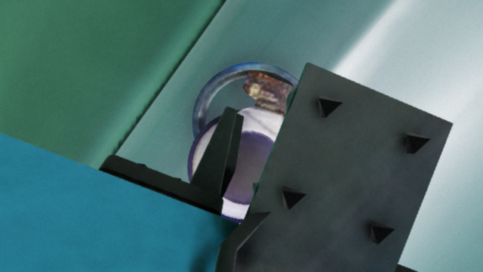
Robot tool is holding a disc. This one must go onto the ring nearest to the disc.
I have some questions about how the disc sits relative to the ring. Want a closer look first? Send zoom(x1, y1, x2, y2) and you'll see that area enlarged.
zoom(110, 2, 380, 272)
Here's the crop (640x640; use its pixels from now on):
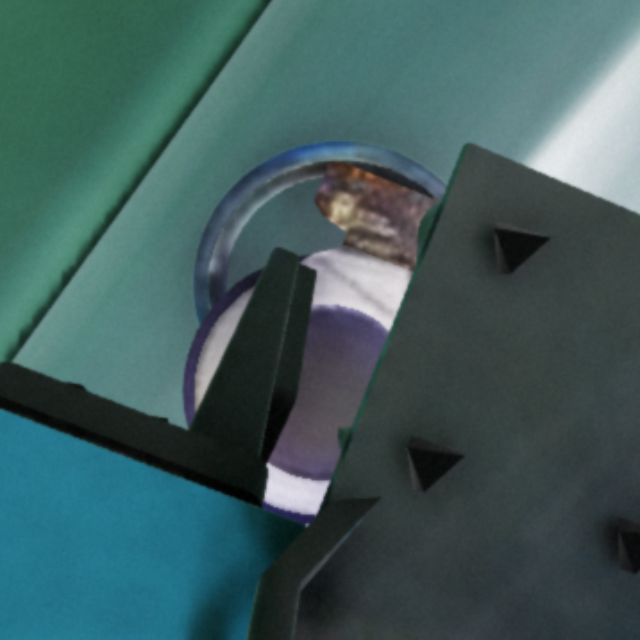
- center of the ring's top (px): (339, 291)
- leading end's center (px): (339, 349)
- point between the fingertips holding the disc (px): (360, 359)
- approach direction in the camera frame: [-0.01, -0.35, 0.94]
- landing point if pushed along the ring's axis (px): (336, 314)

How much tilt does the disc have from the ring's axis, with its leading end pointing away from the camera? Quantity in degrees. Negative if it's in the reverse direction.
+7.5

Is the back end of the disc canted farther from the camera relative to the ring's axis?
no

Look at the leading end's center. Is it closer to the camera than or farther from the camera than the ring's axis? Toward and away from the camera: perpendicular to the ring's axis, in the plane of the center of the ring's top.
farther

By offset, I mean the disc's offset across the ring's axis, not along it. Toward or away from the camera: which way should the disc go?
Toward the camera
